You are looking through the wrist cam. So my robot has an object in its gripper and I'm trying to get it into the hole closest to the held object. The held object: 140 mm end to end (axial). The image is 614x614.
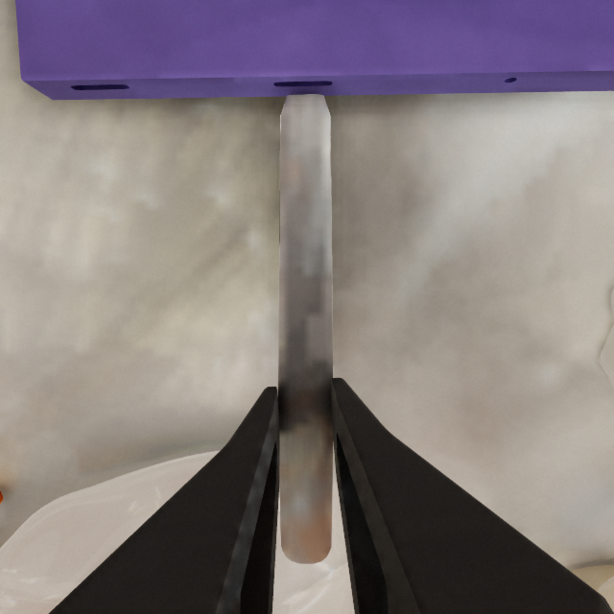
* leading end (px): (305, 94)
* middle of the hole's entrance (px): (303, 83)
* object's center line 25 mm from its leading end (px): (305, 212)

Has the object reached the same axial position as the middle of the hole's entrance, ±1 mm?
yes
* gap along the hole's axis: 0.6 mm
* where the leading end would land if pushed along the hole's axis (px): (305, 91)
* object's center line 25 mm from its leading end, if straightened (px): (306, 212)
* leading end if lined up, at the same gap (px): (303, 86)

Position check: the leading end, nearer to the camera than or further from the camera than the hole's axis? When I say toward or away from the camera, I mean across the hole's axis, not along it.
further

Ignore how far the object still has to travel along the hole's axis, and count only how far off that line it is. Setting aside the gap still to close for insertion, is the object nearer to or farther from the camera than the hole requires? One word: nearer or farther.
farther

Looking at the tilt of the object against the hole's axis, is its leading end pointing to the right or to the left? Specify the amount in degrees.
0.3° right

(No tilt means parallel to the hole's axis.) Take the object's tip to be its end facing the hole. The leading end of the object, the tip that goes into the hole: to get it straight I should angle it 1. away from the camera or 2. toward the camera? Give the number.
1
